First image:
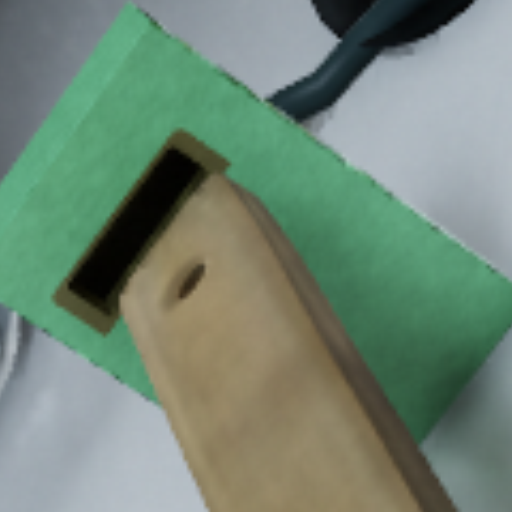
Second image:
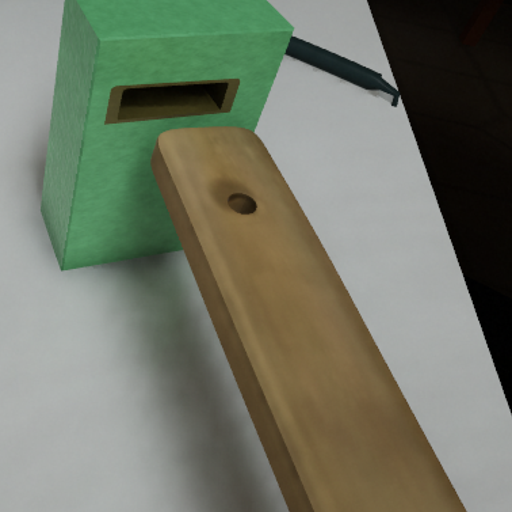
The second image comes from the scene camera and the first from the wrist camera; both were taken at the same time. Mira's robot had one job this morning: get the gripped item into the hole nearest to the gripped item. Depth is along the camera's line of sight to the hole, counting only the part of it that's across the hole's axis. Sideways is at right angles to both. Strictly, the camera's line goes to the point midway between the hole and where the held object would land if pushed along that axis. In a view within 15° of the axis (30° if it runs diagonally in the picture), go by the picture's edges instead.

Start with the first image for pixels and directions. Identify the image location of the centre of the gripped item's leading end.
(180, 241)

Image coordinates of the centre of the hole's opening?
(139, 231)

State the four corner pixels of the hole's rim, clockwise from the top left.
(168, 142), (215, 175), (111, 318), (65, 287)

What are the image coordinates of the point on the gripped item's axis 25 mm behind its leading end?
(212, 301)

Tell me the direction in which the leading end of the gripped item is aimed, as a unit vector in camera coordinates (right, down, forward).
[-0.15, -0.41, 0.90]

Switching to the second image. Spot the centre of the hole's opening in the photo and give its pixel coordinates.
(174, 100)

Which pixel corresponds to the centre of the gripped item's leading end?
(199, 136)

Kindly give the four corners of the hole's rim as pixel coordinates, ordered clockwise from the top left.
(123, 89), (230, 80), (220, 110), (117, 120)

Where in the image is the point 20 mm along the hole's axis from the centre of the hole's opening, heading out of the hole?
(212, 158)

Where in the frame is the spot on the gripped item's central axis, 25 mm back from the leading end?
(241, 224)

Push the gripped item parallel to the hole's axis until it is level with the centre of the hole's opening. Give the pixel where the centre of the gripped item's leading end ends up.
(182, 111)

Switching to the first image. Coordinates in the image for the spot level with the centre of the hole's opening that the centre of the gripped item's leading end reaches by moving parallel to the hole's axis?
(171, 227)

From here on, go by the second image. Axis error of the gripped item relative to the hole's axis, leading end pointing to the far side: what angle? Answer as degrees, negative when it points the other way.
-1.0

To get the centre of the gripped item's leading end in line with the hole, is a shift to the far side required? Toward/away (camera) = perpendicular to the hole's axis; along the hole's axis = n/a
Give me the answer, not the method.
No

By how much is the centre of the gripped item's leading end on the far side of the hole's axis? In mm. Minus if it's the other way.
5

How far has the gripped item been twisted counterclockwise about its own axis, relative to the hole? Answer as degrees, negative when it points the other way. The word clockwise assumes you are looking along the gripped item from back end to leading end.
0.8

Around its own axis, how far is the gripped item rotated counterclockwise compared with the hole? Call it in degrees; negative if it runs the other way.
0.8
